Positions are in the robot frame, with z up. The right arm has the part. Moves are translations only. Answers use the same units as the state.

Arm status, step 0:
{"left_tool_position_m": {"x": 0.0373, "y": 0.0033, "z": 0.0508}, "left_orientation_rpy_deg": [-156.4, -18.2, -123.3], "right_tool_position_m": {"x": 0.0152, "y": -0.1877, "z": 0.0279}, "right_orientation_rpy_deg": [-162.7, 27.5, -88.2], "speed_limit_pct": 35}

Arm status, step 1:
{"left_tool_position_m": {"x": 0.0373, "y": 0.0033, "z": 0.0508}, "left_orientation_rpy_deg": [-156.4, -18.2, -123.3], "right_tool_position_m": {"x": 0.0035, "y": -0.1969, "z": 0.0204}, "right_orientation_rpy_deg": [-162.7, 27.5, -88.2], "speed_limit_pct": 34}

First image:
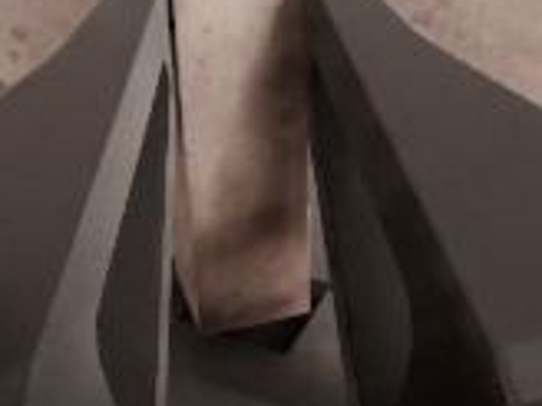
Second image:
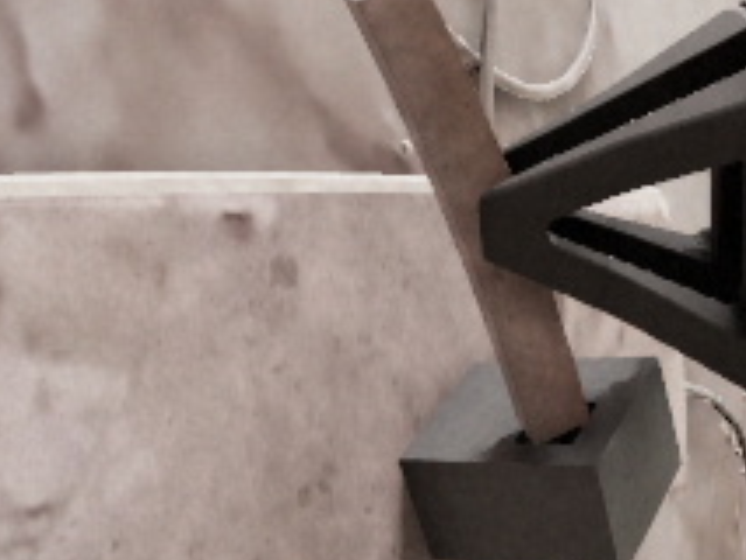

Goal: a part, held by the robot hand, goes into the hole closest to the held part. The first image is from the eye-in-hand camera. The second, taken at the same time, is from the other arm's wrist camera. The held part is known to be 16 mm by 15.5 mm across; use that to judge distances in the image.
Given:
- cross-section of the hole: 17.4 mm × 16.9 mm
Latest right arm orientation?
[-162.7, 27.5, -88.2]

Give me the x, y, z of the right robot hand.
{"x": 0.0035, "y": -0.1969, "z": 0.0204}
